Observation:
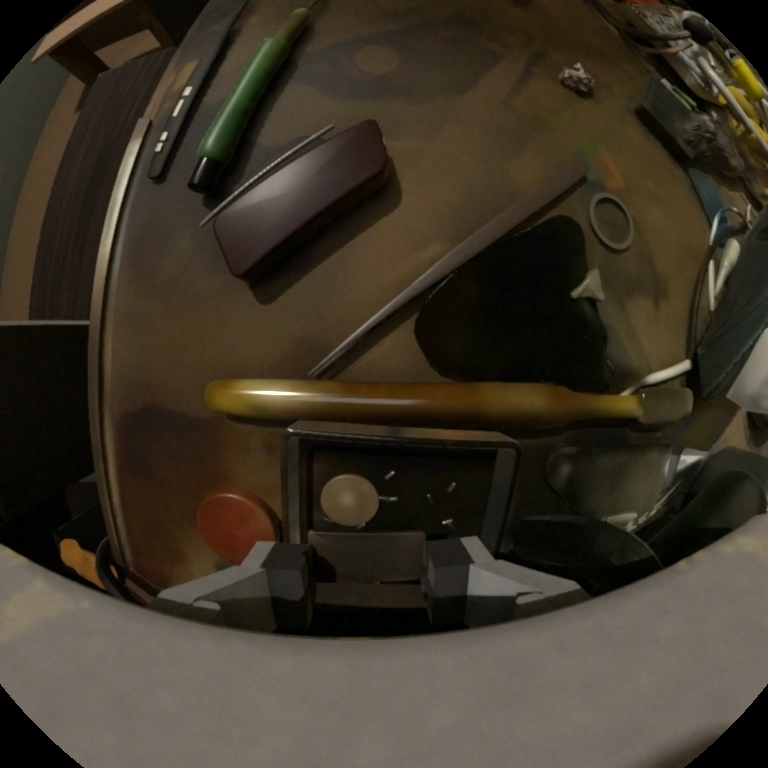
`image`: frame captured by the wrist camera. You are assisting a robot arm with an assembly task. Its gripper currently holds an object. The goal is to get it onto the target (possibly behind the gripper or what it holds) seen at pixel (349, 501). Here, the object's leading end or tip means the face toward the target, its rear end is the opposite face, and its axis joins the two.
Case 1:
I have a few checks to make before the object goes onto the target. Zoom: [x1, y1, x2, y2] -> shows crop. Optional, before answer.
[280, 450, 440, 610]
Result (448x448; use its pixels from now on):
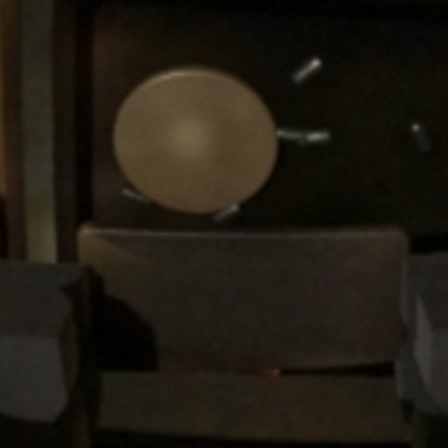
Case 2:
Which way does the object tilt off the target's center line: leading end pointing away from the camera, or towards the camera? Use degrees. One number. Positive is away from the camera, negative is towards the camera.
8.2
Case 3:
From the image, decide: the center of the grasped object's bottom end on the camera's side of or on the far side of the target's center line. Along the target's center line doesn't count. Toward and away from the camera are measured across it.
far side
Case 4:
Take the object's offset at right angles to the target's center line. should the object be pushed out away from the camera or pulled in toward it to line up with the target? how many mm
pulled in toward the camera, 1.5 mm
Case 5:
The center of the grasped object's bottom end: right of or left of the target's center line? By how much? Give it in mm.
6.6 mm right
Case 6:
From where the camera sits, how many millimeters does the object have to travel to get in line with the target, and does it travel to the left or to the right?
6.6 mm, to the left
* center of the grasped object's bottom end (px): (246, 293)
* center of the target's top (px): (195, 145)
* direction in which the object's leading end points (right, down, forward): [-0.05, 0.00, 1.00]
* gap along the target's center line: 27.3 mm
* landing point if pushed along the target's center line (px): (249, 160)
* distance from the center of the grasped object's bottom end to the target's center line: 6.8 mm
